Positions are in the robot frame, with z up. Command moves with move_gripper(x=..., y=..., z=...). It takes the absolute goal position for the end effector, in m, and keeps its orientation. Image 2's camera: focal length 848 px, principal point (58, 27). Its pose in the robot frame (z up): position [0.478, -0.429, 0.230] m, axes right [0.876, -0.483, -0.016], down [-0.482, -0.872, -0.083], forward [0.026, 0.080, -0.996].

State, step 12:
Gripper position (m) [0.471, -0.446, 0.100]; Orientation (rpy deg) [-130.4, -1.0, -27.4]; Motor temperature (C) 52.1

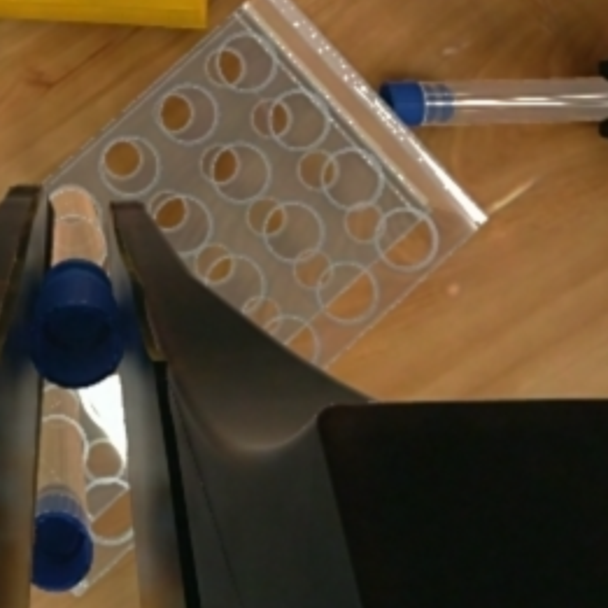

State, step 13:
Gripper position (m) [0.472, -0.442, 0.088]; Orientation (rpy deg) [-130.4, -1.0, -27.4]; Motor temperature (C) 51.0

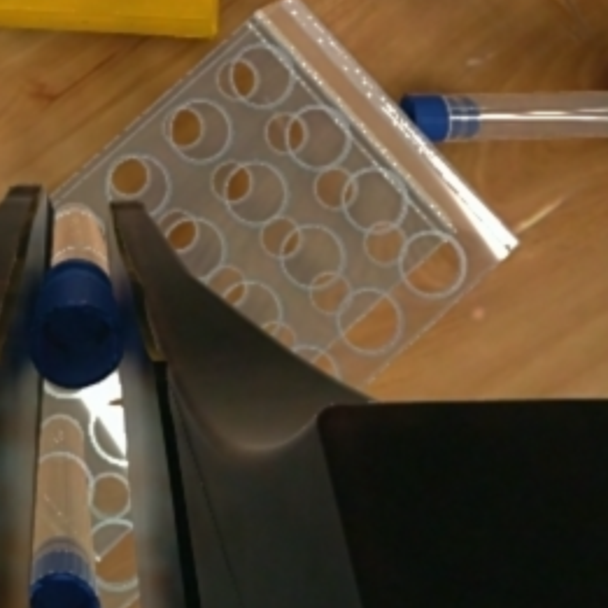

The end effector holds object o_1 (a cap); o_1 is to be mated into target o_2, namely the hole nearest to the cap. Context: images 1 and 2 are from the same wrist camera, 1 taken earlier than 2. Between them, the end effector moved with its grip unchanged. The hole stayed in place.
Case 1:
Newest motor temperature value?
51.0 C
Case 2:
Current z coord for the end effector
0.088
